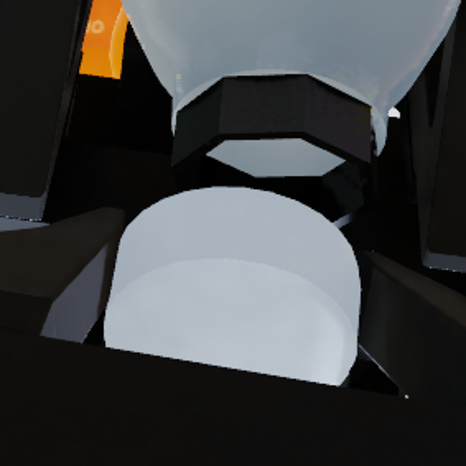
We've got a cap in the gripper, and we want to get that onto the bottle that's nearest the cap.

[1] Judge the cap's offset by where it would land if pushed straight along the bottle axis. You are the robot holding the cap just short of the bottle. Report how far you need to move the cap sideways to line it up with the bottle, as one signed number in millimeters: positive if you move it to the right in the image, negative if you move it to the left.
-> +3.6 mm
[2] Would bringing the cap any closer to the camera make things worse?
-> No
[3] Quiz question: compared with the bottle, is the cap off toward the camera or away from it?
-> Away from it
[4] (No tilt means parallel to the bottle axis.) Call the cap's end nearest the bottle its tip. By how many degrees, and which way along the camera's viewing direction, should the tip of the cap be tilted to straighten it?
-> 13° toward the camera
